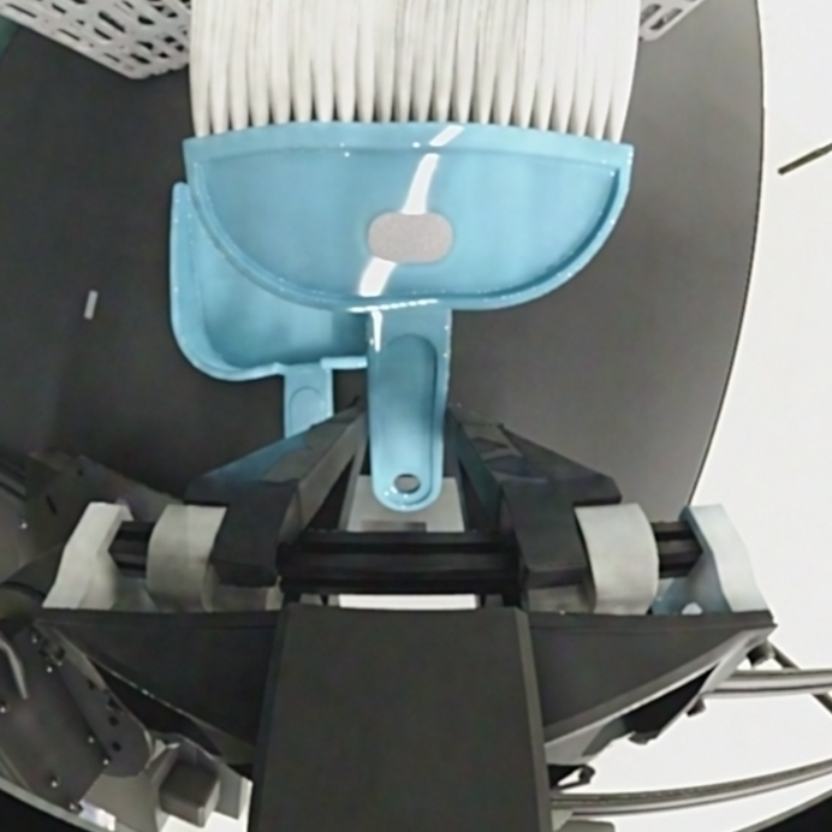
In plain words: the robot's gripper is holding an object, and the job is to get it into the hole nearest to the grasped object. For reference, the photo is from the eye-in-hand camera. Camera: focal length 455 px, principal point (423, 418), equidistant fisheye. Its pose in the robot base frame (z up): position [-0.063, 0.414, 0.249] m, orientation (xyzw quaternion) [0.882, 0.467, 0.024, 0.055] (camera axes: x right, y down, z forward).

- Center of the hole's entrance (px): (392, 528)
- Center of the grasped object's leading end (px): (405, 506)
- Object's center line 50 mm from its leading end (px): (408, 402)
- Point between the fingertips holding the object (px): (406, 407)
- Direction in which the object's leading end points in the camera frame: [-0.04, 0.82, 0.57]

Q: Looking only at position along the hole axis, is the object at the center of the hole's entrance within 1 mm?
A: No
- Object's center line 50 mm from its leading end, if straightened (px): (407, 397)
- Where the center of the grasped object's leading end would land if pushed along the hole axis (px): (405, 529)

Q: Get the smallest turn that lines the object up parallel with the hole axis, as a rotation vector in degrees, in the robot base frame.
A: [-2, -3, 1]

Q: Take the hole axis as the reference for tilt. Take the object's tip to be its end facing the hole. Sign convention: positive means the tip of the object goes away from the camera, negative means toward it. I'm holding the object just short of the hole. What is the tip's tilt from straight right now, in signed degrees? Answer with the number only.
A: 4

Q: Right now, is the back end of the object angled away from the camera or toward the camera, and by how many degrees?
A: Toward the camera, 4 degrees

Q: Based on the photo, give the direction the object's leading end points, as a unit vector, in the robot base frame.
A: [0.70, -0.54, -0.46]

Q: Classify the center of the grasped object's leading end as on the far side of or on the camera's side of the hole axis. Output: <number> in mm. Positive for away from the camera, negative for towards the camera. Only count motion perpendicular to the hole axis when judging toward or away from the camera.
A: -0.5
